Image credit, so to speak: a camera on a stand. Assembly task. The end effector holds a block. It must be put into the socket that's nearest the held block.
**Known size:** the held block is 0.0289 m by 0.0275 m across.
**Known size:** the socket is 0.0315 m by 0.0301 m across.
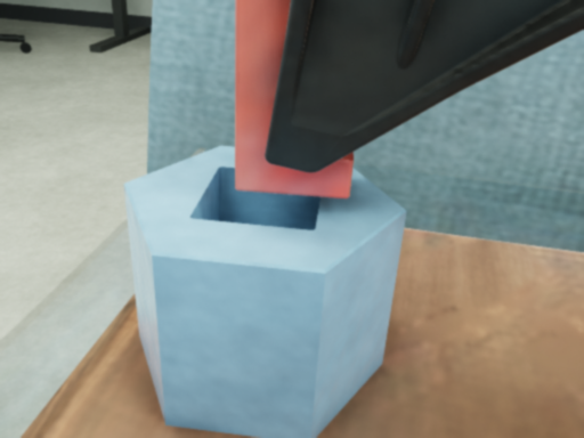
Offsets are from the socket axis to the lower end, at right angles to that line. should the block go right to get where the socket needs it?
no
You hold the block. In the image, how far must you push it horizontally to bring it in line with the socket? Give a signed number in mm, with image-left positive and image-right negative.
+8 mm
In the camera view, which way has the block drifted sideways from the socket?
To the right
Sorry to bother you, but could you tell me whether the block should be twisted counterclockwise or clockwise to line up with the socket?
Clockwise
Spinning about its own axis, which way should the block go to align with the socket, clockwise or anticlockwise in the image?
It should go clockwise.
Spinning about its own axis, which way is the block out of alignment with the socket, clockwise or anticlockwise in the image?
It's out anticlockwise.
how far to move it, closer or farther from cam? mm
closer, 3 mm
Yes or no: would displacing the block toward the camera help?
Yes
